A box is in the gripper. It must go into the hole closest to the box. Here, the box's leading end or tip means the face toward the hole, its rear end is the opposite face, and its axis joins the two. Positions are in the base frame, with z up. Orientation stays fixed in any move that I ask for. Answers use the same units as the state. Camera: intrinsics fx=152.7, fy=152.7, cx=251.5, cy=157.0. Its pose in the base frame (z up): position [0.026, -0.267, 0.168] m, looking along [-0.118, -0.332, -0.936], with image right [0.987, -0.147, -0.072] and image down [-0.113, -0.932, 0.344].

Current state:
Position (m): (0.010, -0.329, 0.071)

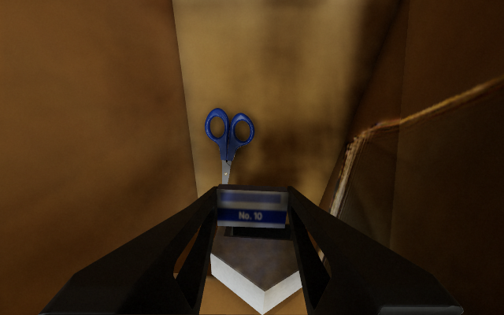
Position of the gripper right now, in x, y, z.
(0.010, -0.329, 0.071)
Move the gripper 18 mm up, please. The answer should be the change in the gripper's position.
(0.000, 0.000, 0.018)
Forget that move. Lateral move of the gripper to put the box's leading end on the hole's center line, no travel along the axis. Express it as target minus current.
(0.009, -0.002, -0.007)
